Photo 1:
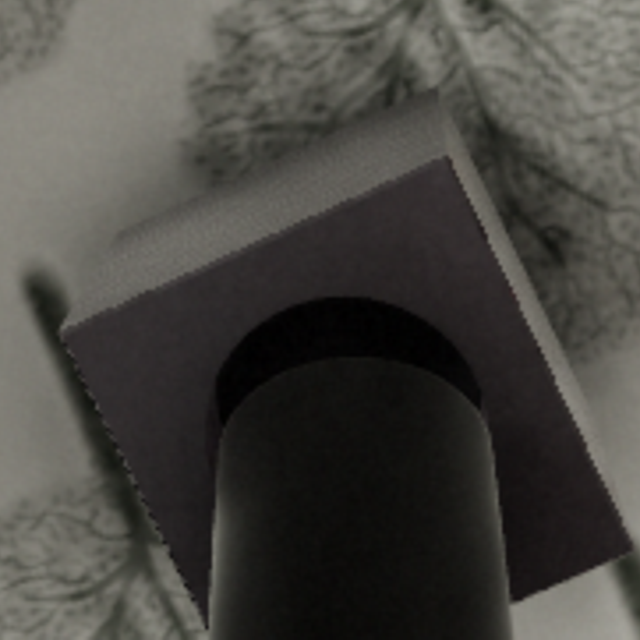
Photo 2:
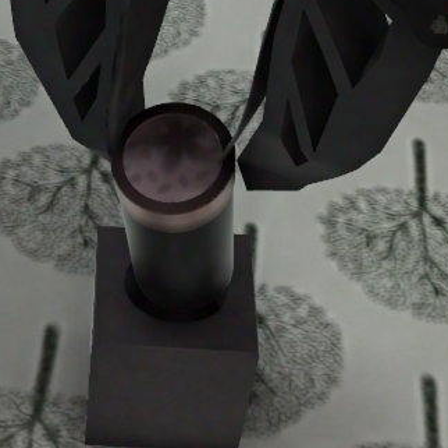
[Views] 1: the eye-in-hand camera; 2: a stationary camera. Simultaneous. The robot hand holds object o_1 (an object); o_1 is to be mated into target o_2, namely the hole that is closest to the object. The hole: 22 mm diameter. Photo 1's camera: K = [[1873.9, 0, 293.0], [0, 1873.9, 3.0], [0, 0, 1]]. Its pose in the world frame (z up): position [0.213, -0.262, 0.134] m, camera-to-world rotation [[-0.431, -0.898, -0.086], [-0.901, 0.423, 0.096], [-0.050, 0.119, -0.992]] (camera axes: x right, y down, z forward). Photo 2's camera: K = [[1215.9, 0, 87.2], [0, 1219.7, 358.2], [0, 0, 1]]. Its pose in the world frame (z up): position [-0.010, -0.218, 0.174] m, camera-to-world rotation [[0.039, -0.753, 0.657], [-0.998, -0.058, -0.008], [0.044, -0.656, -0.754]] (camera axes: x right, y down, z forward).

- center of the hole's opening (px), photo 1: (345, 434)
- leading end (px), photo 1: (355, 460)
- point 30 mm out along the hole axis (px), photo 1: (335, 603)
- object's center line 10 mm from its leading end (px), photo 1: (358, 563)
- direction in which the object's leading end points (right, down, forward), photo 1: [0.01, -0.51, 0.86]
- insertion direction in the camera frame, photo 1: [0.05, -0.12, 0.99]
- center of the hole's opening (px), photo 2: (176, 283)
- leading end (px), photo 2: (183, 264)
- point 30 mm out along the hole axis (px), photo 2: (192, 172)
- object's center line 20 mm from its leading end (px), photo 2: (179, 222)
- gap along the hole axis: 6.0 mm
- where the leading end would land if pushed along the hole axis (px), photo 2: (180, 284)
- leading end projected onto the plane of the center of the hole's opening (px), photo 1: (356, 432)

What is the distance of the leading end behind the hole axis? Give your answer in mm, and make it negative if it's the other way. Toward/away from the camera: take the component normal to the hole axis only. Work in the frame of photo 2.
-0.1

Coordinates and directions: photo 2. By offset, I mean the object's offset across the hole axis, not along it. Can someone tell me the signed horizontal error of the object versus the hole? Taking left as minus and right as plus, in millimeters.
+0.8 mm

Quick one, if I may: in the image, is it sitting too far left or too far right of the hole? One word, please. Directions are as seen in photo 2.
right

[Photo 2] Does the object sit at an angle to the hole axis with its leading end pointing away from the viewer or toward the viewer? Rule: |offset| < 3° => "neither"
away

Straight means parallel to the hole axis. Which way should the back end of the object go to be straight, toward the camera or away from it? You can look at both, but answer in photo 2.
Away from the camera, by 23.3°.

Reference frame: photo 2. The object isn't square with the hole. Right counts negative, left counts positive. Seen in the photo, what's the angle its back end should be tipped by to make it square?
-5.5°

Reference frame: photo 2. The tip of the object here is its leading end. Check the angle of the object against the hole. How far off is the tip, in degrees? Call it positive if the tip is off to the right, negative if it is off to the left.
+5.5°

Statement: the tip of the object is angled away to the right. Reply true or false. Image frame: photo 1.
false

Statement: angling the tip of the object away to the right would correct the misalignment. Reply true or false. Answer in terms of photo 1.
true
